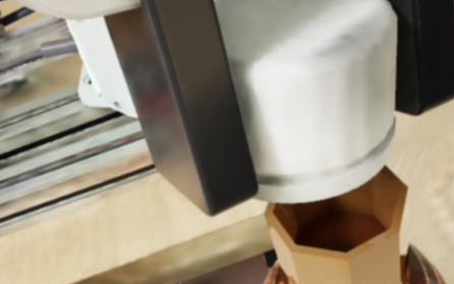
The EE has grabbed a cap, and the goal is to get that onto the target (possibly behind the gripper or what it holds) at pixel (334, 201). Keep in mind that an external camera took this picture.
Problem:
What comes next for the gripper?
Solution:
Tilt the cap's rear end 7 degrees left and 8 degrees to the near side, pivoting on its leading end. Shift the cap 4.6 mm right and 1.1 mm to the near side. Then slide it straight on.
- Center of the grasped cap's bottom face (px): (293, 138)
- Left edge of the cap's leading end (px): (198, 148)
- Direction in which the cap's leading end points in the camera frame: [0.15, 0.75, 0.64]
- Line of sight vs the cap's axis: 53 degrees
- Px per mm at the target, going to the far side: 4.6
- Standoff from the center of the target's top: 15.4 mm
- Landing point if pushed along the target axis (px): (306, 200)
